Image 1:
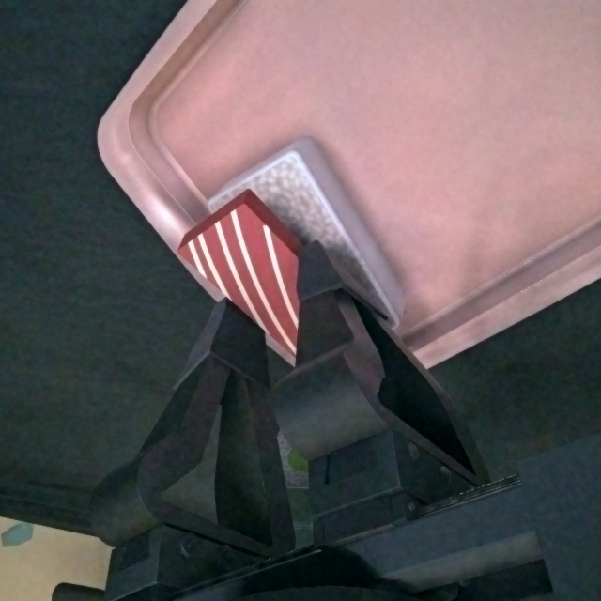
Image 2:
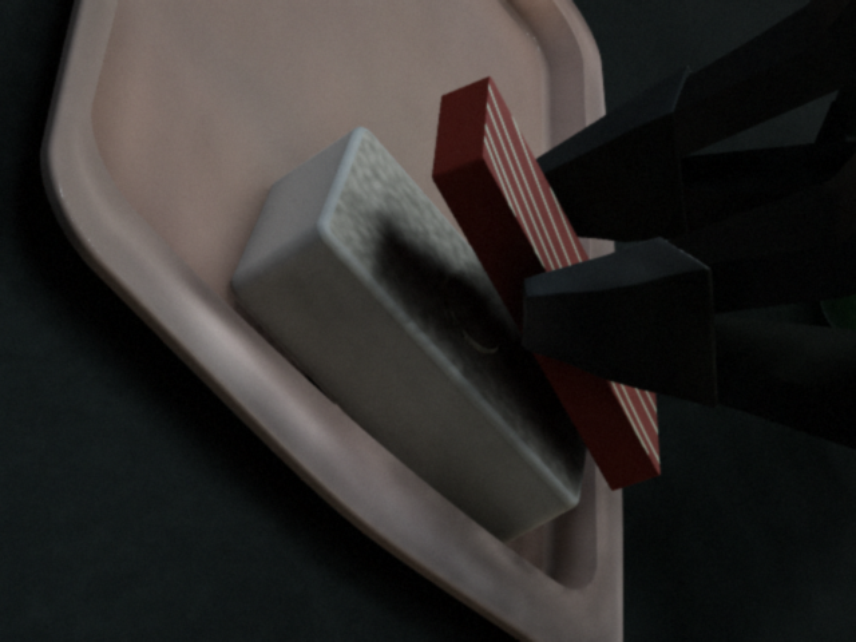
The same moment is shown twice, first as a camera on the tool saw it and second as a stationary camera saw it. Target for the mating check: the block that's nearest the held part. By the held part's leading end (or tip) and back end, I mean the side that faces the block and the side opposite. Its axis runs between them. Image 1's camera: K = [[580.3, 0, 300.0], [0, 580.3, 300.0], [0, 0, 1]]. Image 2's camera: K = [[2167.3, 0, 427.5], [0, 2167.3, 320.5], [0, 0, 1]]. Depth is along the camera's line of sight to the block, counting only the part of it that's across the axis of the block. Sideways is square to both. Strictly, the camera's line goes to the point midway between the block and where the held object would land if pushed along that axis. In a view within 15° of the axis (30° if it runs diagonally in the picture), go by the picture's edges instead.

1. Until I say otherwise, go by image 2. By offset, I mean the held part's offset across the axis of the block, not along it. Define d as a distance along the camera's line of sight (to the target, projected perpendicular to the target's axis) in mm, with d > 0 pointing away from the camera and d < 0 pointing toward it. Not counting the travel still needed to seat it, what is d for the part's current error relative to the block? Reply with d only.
-1.2
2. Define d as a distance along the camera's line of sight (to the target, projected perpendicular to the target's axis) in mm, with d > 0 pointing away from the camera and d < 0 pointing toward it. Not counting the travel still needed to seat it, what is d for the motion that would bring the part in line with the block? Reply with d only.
1.2
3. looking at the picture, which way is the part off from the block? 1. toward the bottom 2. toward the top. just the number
1
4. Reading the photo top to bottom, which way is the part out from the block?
Toward the bottom
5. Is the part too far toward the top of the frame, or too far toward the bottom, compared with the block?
Too far toward the bottom
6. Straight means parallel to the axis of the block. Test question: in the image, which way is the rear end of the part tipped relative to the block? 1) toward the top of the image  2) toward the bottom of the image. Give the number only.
2
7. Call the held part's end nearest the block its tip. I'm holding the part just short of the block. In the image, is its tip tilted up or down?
Up
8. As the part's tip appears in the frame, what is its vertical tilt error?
Tip tilted up
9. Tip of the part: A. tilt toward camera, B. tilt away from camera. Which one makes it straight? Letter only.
B
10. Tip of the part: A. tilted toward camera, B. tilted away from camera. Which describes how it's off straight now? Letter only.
A
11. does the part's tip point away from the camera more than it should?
no
